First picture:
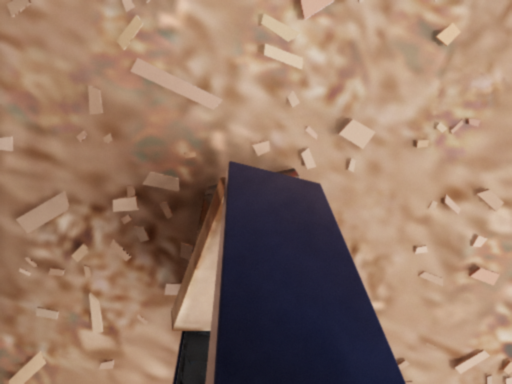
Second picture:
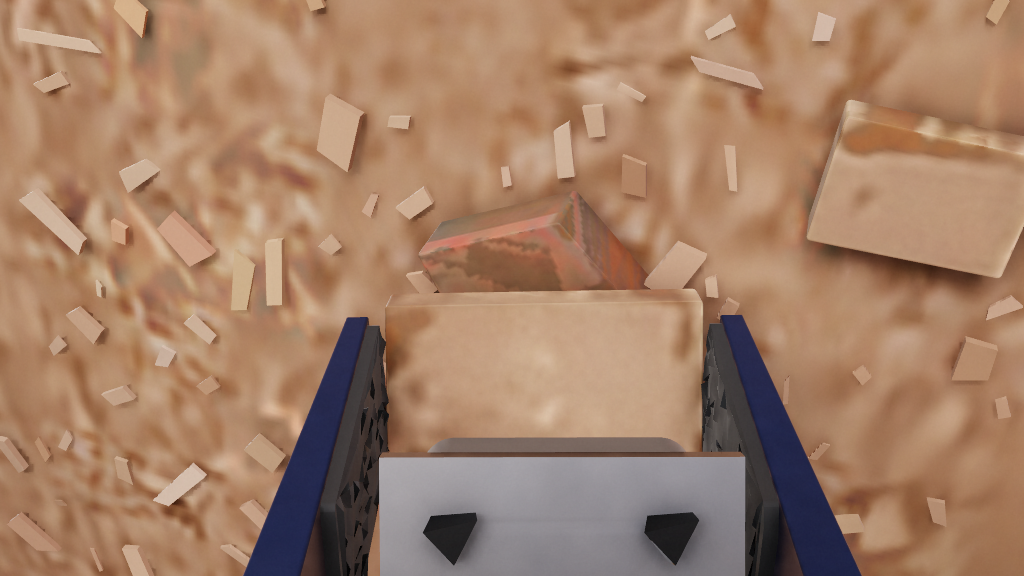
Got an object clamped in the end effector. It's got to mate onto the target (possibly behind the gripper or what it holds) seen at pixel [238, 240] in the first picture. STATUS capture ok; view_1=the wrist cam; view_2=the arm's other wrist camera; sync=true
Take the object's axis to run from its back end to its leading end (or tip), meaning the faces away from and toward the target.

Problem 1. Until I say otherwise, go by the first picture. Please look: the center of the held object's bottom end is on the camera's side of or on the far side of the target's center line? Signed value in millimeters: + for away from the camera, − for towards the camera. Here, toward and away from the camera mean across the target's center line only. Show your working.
The first picture: leading end at (237, 254), target at (238, 240)
The second picture: leading end at (543, 382), target at (565, 338)
Let g be the gap along the axis, d the offset away from the first picture's camera, and s the offset to the right in the first picture
s ≈ -0.4 mm
In the first picture it looks 4.3 mm out along the axis: 0.35 g + 0.94 d = 4.3
In the second picture it looks 8.8 mm out along the axis: 0.57 g - 0.45 d - 0.69 s = 8.8
Solving: g = 14.3 mm, d = -0.8 mm
So: -0.8
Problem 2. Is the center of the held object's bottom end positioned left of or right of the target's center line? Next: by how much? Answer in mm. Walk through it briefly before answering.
Leading end at (237, 254), target at (238, 240)
Gap along the axis ≈ 14.3 mm
Pushed straight on, it lands at (237, 238)
Its miss has a component of 1.0 px left
Scale that way ≈ 2.78 px/mm
Offset = 1.0 / 2.78 = 0.4 mm
So: left, 0.4 mm
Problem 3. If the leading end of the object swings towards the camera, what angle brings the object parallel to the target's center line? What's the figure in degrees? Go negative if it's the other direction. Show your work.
If it were straight, the object would be seen about 23° from end-on
It's seen about 42° from end-on
Its back end leans 42 - 23 = 19° away from the camera, so its leading end points towards the camera
So: -19
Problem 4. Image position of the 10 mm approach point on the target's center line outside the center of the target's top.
(238, 251)
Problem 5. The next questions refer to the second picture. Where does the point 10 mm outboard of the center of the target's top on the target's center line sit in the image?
(552, 367)
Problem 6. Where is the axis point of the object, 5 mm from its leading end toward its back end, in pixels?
(543, 392)
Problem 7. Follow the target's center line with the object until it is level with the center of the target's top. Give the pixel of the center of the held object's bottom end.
(561, 340)
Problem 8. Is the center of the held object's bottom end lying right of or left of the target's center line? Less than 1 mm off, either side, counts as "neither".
neither
